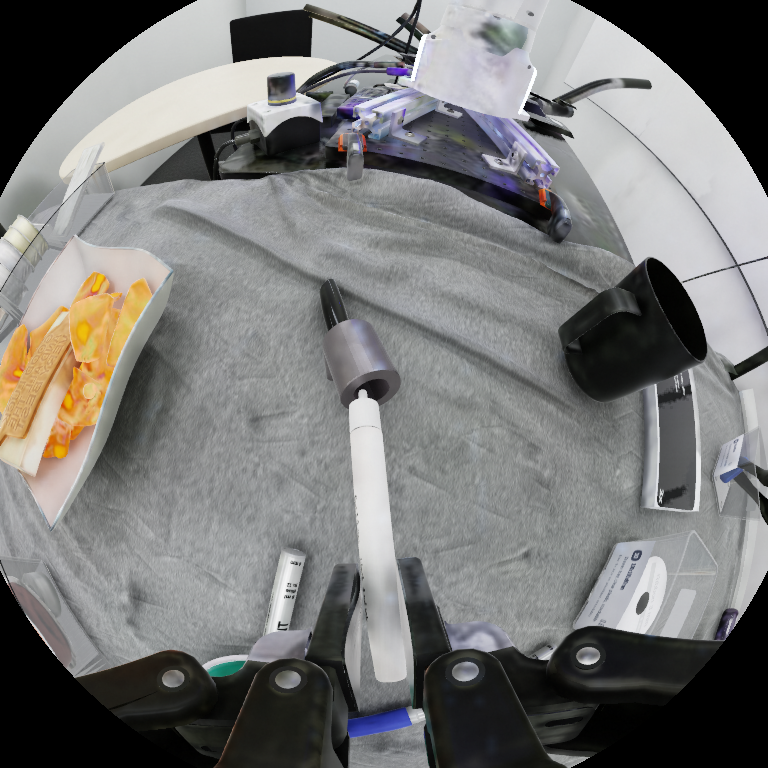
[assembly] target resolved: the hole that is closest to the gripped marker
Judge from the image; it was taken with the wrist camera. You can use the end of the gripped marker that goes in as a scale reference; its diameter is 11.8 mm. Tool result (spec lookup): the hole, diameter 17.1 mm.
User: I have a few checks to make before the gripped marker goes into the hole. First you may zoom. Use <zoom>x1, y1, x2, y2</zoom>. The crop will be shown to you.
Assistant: <zoom>300, 310, 450, 460</zoom>
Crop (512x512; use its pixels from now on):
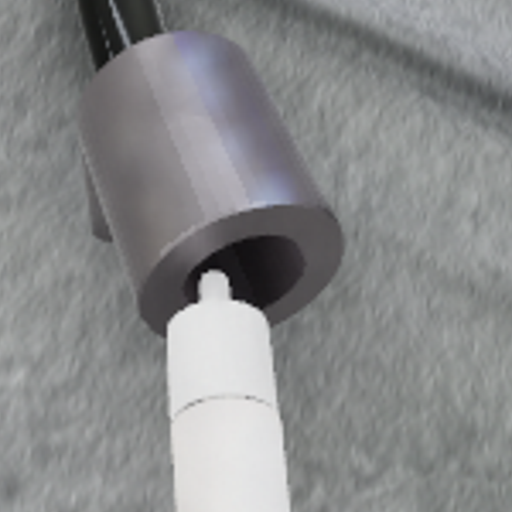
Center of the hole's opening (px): (244, 279)
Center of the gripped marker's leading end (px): (213, 273)
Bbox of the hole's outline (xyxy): [181, 235, 305, 320]
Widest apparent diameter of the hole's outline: 132 px
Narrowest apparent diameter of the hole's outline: 73 px
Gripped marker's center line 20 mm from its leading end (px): (224, 413)
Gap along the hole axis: 1.7 mm
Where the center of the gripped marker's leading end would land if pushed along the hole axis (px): (209, 263)

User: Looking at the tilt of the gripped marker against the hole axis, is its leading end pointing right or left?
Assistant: Right

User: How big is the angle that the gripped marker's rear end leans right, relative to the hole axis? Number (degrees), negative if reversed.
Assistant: -14

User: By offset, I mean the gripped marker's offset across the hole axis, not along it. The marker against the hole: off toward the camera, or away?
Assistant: toward the camera

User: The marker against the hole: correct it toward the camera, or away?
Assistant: away

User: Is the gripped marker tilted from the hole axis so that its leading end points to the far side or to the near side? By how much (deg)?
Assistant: 7° to the far side

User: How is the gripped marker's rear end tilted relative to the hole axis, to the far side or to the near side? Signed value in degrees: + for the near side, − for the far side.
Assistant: 7
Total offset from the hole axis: 7.2 mm
